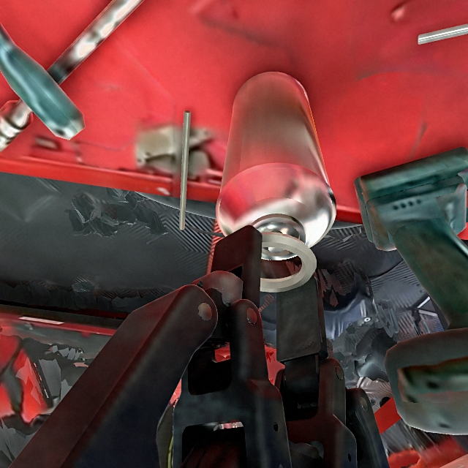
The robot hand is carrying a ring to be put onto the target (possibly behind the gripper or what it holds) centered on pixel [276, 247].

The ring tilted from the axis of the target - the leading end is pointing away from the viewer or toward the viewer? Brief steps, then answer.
Leading end at (270, 259)
10 mm back along its center line: (269, 277)
If it were straight, that would be at (270, 276)
The difference has a component of 1.6 px away from the viewer
At about 1.49 px/mm, that's 1.6 / 1.49 = 1.1 mm
Its back end leans asin(1.1 / 10) = 6° that way, so its leading end points toward the viewer
Final answer: toward

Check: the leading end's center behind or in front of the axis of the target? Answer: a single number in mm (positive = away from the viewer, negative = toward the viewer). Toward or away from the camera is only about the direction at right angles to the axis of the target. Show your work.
Leading end at (270, 259), target at (276, 247)
Gap along the axis ≈ 13.2 mm
Pushed straight on, it lands at (269, 239)
Its miss has a component of 8.2 px toward the viewer
Scale that way ≈ 1.46 px/mm
Offset = 8.2 / 1.46 = 5.6 mm
Final answer: -5.6

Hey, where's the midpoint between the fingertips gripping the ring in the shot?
(270, 259)

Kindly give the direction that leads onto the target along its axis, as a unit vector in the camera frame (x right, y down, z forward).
[0.06, -0.67, 0.74]

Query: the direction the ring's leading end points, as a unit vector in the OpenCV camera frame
[0.10, -0.75, 0.65]

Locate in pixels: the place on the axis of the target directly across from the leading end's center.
(277, 267)
